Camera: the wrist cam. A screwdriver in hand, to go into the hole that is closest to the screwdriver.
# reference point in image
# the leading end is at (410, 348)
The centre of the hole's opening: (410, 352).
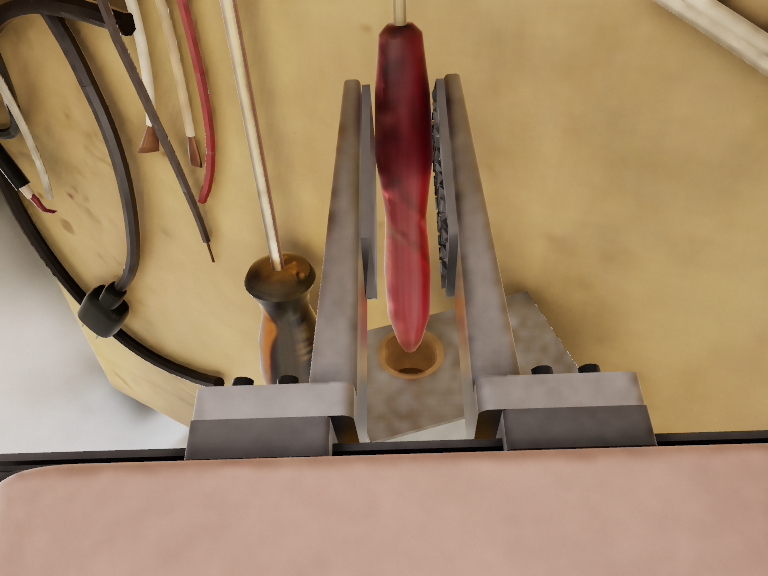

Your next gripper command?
Tilt the screwdriver's back end 4° nearer to the camera, pivoting on its leading end. Shift the screwdriver 2 mm further from the camera. Then slide it straight in.
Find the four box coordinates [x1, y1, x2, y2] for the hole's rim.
[382, 331, 438, 374]
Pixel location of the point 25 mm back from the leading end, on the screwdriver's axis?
(408, 293)
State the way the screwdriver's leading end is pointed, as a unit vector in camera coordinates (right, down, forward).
[0.05, 0.76, 0.65]
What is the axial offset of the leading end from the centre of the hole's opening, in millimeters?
5
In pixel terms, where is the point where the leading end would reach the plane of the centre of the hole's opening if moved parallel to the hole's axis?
(410, 357)
